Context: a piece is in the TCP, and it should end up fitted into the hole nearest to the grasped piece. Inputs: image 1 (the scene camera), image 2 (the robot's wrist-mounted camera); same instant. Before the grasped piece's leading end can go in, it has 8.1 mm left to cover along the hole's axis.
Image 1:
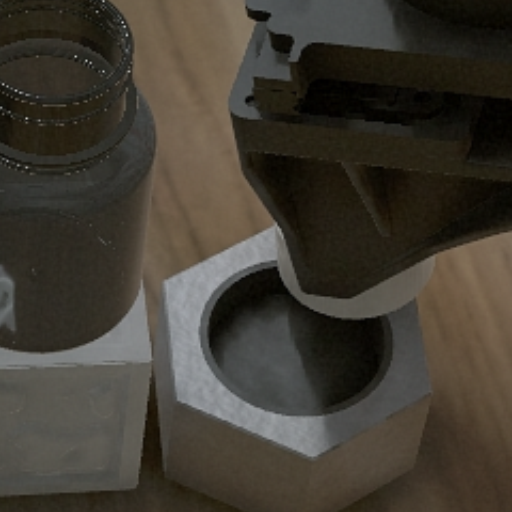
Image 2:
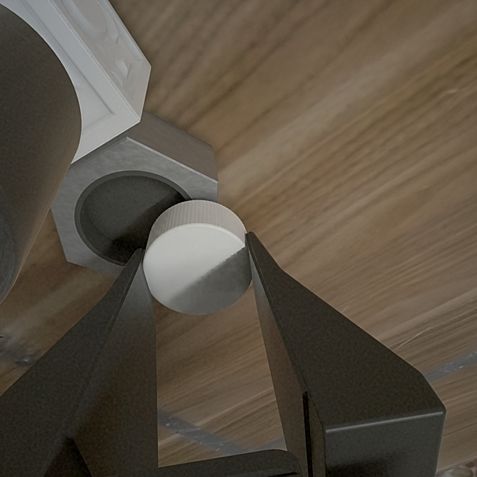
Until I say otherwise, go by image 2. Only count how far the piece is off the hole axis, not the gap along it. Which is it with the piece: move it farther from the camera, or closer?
Move it closer to the camera, 2.8 mm.
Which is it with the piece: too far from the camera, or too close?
Too far from the camera, 2.8 mm.
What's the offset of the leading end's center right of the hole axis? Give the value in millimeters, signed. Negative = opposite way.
+22.6
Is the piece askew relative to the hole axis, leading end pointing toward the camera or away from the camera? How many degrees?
Away, 9°
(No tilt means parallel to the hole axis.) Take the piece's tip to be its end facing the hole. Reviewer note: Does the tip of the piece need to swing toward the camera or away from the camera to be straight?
The tip needs to swing 9° toward the camera.
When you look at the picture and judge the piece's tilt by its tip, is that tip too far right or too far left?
The tip is too far right.
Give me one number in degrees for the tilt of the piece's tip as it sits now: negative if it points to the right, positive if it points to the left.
-4°
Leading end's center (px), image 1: (356, 256)
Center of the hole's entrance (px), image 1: (296, 336)
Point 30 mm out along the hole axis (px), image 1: (311, 258)
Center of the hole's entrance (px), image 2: (138, 224)
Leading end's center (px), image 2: (199, 245)
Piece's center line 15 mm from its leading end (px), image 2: (198, 267)
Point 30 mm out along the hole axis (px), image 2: (131, 280)
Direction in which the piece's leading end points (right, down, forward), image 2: [-0.08, -0.49, 0.87]
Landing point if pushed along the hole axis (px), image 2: (198, 232)
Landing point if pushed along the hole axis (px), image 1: (352, 277)
